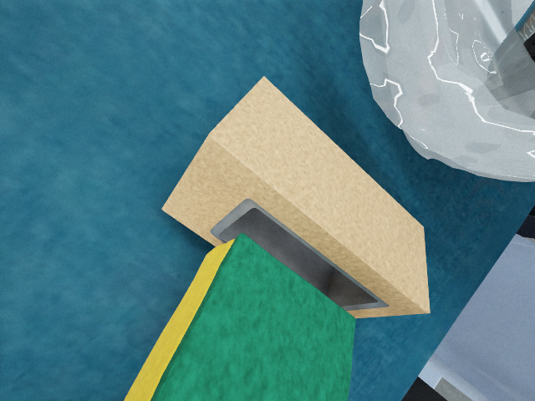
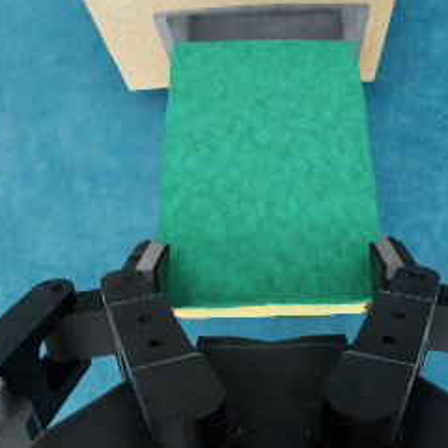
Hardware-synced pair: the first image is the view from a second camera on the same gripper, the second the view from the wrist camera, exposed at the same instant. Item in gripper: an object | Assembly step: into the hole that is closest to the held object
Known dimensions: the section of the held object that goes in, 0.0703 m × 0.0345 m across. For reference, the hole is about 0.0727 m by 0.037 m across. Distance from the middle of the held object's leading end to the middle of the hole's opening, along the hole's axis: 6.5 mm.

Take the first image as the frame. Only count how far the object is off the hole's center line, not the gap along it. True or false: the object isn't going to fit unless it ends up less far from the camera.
True

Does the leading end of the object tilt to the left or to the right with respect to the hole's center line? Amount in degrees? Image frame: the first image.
Left, 1°

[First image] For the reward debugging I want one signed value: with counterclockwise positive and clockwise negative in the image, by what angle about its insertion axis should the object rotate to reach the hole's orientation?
3°

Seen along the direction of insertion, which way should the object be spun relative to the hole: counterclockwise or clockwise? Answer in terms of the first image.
It should be spun counterclockwise.

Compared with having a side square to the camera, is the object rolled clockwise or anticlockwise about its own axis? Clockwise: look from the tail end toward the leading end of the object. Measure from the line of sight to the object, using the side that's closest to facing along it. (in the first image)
Clockwise
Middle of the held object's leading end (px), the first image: [280, 282]
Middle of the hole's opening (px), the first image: [294, 267]
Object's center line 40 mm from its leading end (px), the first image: [248, 378]
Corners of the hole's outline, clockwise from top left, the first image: [216, 235], [255, 206], [379, 302], [321, 309]
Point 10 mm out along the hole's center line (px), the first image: [288, 286]
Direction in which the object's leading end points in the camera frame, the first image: [0.33, -0.69, 0.64]
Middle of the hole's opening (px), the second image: [263, 40]
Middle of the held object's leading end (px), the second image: [263, 63]
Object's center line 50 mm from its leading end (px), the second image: [265, 173]
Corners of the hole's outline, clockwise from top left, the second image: [164, 15], [358, 7], [348, 66], [182, 71]
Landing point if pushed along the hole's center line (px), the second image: [263, 51]
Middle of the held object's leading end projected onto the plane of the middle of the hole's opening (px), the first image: [284, 270]
